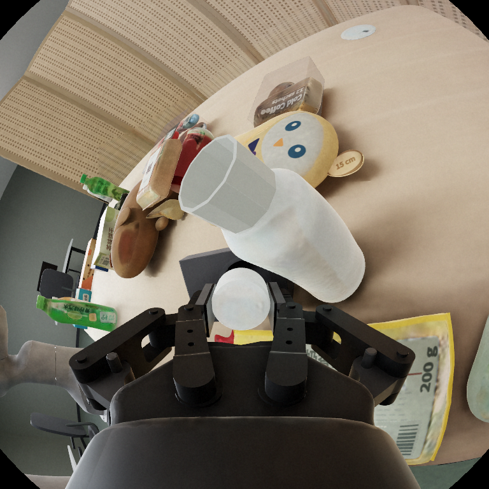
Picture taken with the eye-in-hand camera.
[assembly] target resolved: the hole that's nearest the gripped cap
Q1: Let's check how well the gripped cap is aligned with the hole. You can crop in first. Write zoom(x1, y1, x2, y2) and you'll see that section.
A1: zoom(210, 220, 310, 320)
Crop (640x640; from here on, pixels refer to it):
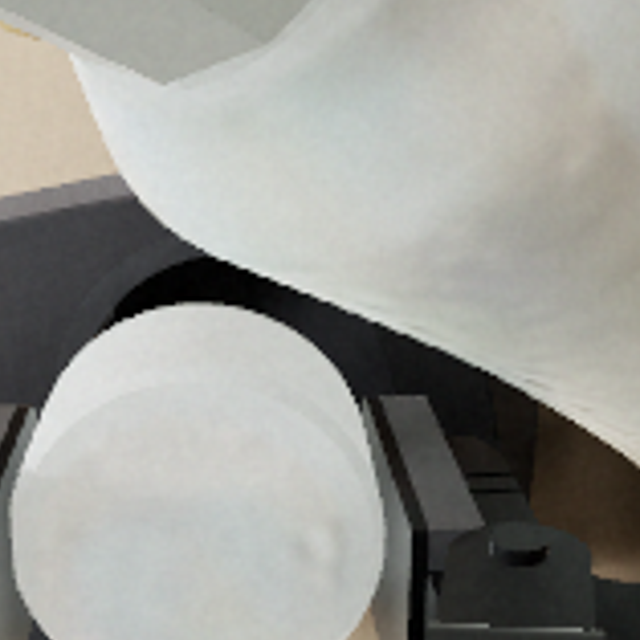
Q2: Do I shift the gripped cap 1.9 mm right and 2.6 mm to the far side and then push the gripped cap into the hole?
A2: Not yet. That move goes the wrong way. Tilt the gripped cap's back end 5.7° left, pivoting on its leading end. Shift the gripped cap 1.9 mm right and 2.6 mm to the near side. Then push it straight in.
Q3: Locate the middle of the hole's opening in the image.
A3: (236, 408)
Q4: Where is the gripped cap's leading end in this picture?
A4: (202, 457)
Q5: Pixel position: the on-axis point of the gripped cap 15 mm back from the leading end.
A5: (198, 511)
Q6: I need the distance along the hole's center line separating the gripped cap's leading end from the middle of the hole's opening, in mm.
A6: 11.5
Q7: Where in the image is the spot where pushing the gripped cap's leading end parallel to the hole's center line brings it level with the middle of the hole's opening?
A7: (214, 422)
